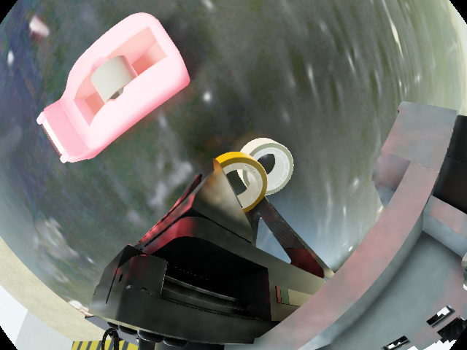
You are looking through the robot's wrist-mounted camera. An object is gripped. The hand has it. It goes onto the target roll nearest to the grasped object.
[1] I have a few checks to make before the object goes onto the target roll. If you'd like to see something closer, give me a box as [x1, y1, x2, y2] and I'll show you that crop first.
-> [130, 60, 320, 250]
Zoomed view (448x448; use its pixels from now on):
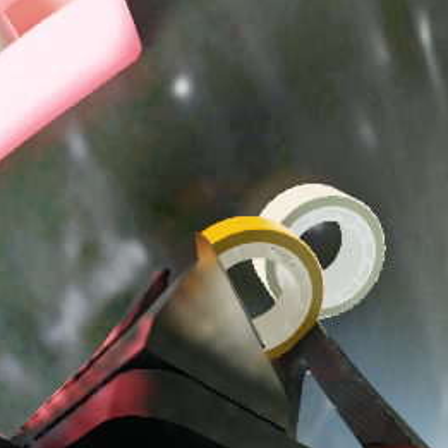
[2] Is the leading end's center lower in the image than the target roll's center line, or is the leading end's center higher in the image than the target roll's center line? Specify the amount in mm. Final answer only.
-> 5.4 mm lower
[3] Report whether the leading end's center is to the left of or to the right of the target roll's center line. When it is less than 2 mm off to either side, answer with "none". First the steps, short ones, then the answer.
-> Leading end at (244, 284), target roll at (327, 259)
Gap along the axis ≈ 1.0 mm
Pushed straight on, it lands at (243, 282)
Its miss has a component of 84.1 px left
Scale that way ≈ 3.09 px/mm
Offset = 84.1 / 3.09 = 27.2 mm
Answer: Left
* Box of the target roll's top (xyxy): [263, 194, 385, 318]
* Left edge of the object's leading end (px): (173, 290)
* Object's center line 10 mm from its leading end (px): (252, 298)
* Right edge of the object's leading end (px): (310, 278)
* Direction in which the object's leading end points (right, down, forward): [-0.22, -0.37, 0.90]
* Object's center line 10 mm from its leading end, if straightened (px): (251, 297)
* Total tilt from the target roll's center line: 1 degree
